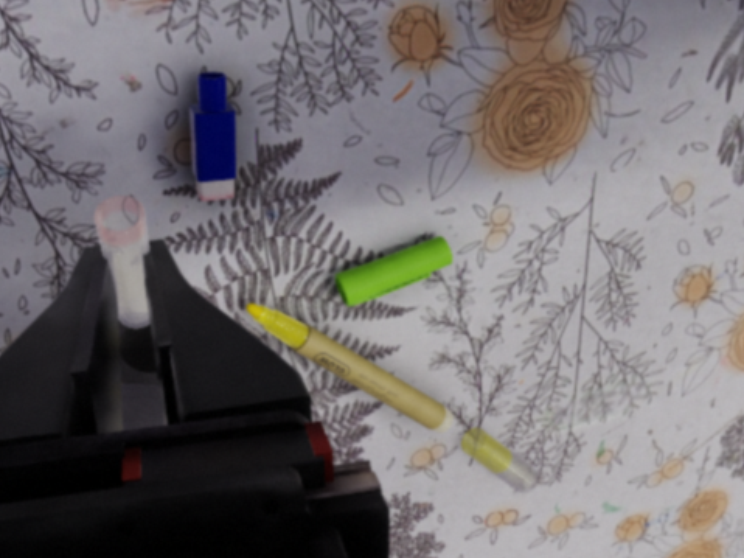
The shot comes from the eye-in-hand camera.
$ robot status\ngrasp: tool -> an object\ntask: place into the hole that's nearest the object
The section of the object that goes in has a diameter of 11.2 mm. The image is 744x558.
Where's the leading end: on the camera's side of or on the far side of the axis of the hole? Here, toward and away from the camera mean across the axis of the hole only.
far side
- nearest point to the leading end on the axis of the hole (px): x=152, y=330
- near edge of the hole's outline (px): x=144, y=372
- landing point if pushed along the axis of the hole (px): x=134, y=328
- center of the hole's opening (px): x=149, y=347
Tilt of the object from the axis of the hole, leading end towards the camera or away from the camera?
away
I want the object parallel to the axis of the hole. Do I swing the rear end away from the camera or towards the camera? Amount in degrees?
7 degrees away
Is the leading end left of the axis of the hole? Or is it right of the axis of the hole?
left
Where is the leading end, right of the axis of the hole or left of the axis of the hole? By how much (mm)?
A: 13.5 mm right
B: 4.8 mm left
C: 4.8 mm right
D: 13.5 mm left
B
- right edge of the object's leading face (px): x=157, y=312
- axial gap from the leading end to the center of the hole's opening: 7.5 mm
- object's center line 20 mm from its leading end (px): x=129, y=268
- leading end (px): x=137, y=311
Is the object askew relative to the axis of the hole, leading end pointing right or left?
right
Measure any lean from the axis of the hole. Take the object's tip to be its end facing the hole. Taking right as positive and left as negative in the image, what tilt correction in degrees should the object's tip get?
-11°
